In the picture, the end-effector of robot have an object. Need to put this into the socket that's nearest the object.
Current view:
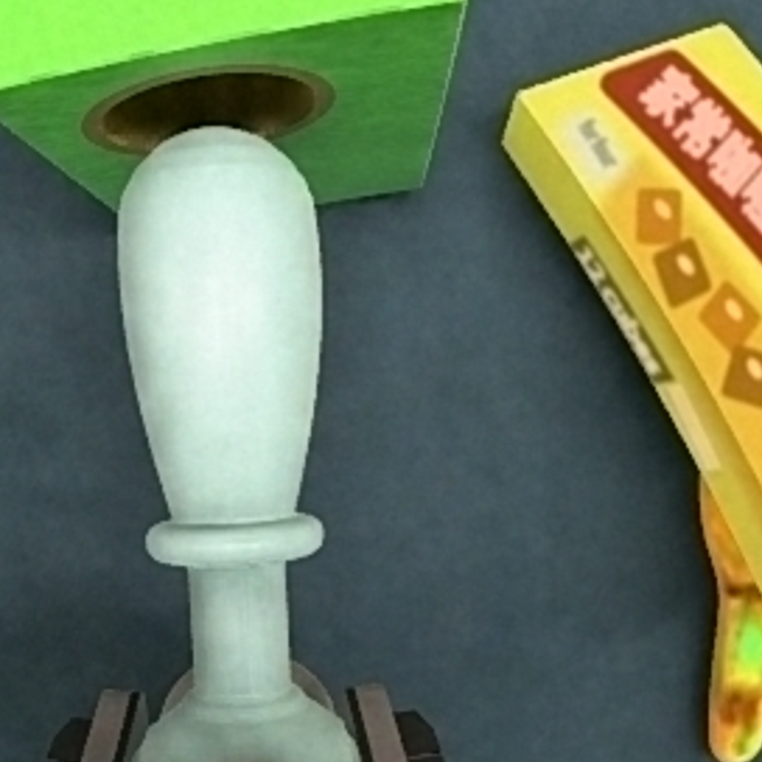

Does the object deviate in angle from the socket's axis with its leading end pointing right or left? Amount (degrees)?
4.0° right
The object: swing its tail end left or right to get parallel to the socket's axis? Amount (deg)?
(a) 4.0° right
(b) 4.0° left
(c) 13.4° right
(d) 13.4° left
a
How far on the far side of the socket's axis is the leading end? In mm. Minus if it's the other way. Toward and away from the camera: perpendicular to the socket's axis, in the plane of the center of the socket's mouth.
0.1
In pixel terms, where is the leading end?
(210, 131)
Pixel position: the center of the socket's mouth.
(209, 115)
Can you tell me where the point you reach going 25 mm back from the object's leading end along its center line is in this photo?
(219, 279)
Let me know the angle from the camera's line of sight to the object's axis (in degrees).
69.6
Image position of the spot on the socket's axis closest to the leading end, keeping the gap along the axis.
(211, 131)
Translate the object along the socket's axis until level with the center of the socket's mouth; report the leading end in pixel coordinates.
(208, 116)
